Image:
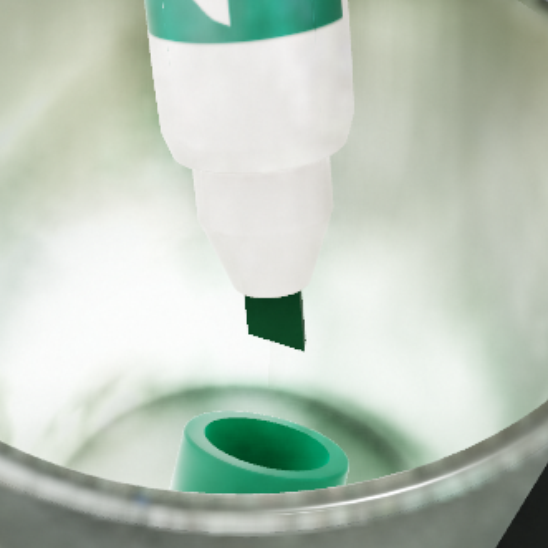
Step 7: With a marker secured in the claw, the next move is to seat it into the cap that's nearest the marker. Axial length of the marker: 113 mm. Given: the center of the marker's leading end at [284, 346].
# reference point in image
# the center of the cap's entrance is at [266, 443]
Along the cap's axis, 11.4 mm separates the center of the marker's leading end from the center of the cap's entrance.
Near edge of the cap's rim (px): [261, 466]
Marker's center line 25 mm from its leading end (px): [260, 84]
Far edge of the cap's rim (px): [271, 421]
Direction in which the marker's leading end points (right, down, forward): [0.11, 0.93, 0.36]
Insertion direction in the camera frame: [-0.19, 0.96, 0.23]
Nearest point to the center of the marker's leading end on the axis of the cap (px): [291, 333]
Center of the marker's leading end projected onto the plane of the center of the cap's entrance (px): [259, 460]
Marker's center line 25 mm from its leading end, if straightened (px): [344, 79]

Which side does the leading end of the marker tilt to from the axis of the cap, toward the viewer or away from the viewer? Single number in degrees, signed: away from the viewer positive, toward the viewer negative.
11

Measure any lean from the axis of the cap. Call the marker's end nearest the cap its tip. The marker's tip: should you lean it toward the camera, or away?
toward

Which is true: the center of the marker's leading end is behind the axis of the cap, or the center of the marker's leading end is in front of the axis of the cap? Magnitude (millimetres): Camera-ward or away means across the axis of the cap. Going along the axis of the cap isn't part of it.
In front, 5 mm

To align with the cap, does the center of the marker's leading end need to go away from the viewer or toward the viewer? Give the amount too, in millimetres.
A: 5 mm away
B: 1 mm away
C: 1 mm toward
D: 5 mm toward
A

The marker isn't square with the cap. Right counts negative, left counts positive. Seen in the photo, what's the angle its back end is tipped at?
16°
